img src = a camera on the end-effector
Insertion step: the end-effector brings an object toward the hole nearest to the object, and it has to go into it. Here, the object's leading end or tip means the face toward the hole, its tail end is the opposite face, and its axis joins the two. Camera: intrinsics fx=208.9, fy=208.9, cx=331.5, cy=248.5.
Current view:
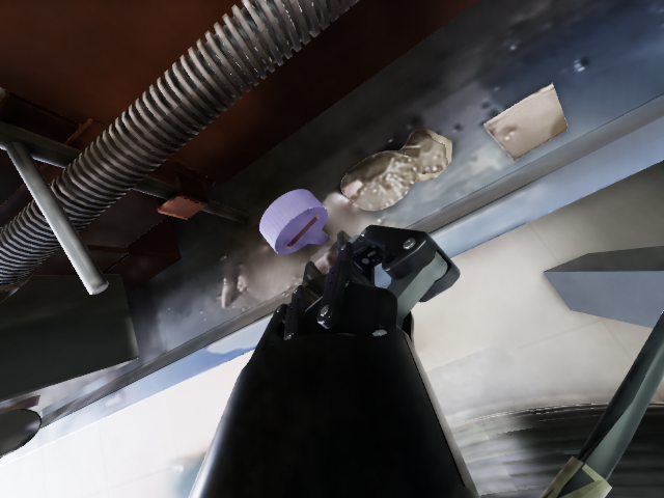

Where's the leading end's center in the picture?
x=328, y=250

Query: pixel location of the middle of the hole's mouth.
x=302, y=232

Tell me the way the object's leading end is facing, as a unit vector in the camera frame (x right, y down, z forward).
[-0.61, -0.74, 0.27]

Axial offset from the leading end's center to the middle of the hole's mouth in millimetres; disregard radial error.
28.5 mm

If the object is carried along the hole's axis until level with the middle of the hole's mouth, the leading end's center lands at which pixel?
x=310, y=230

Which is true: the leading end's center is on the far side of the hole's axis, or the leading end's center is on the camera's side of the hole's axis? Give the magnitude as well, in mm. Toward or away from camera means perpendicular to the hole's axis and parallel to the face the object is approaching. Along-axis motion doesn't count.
Hard to tell from this view: somewhere between 5.0 mm to the far side and 15.0 mm to the far side. A closer look or another angle would help.

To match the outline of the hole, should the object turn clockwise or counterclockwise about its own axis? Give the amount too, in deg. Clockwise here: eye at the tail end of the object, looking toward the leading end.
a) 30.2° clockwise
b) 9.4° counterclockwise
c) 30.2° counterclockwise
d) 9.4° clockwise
d

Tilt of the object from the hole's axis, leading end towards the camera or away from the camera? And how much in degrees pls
Towards, 1.1°

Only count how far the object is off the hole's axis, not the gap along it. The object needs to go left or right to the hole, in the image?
Left

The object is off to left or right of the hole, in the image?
Right

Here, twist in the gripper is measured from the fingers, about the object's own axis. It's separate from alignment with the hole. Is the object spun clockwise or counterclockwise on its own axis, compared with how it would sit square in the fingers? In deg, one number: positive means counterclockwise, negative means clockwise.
1.4
